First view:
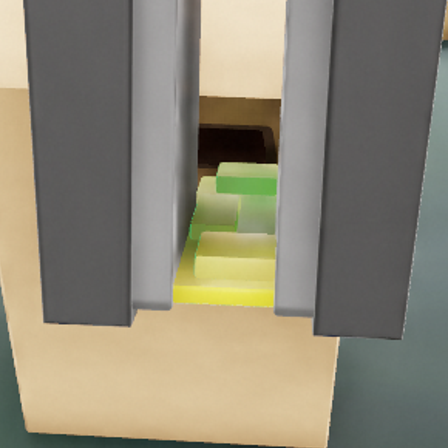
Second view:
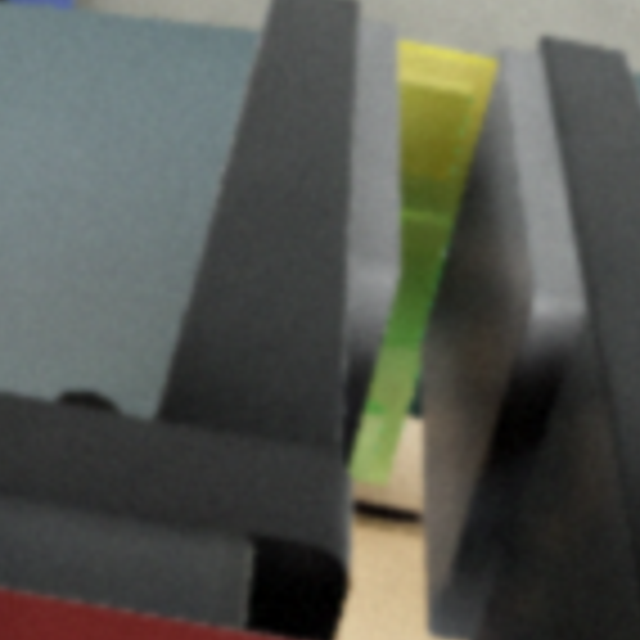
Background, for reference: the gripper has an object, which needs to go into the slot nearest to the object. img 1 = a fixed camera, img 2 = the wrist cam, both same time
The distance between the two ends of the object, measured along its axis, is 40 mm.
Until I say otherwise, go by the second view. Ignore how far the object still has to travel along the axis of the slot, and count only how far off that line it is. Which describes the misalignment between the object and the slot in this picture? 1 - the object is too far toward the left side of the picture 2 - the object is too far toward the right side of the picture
1

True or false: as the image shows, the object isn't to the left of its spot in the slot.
False

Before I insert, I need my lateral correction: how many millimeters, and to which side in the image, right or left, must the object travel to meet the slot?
2.8 mm, right

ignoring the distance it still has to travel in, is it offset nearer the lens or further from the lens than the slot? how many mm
further from the lens, 2.4 mm

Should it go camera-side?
Yes.

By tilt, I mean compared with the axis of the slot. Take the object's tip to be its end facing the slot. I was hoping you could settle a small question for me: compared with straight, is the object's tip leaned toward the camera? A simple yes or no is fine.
No

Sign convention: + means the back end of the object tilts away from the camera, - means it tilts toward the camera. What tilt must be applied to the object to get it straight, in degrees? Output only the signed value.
+25

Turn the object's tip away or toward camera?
toward

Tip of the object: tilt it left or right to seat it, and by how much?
Right by 3°

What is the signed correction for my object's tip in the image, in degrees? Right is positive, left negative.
3°

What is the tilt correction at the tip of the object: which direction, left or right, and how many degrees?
Right, 3°
